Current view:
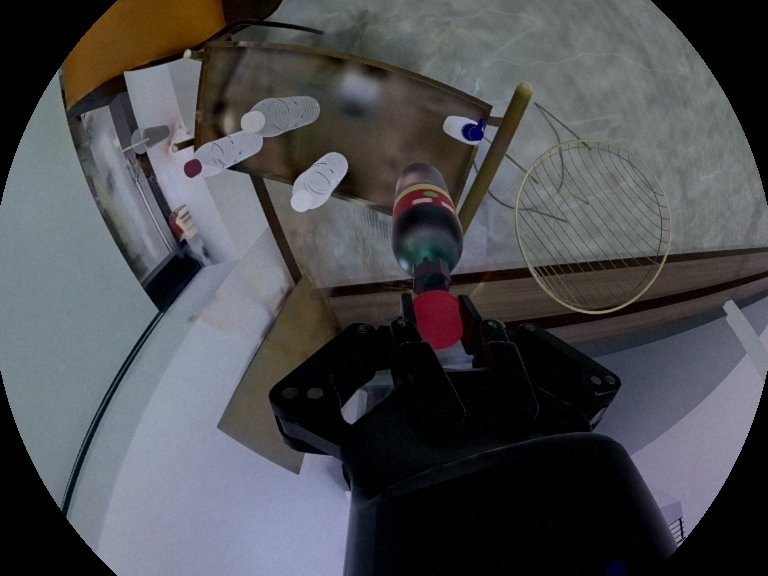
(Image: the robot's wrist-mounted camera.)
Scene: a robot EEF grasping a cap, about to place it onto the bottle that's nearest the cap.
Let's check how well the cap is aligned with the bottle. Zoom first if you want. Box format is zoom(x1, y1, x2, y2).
zoom(350, 240, 470, 360)
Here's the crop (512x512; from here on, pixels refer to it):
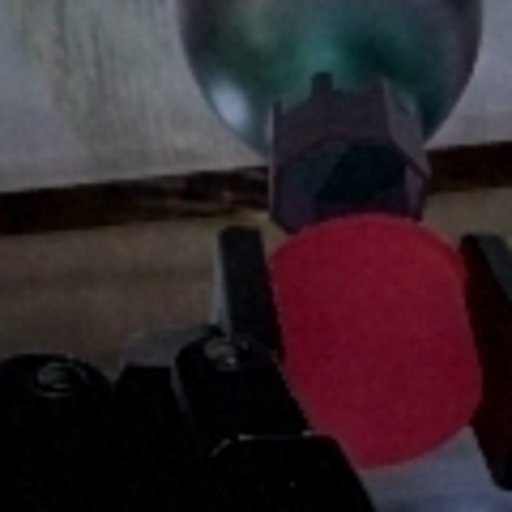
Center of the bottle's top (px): (348,199)
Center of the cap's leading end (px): (358,298)
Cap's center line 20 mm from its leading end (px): (374,401)
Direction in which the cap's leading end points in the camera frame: [0.03, -0.63, 0.77]
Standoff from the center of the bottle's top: 17 mm
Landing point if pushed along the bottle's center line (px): (351,222)
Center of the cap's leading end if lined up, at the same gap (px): (356,274)
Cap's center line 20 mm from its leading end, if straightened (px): (368,402)

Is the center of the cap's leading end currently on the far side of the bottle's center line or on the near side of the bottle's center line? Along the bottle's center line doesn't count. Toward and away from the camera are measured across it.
Far side

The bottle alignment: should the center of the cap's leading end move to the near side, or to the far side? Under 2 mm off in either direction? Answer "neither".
Near side
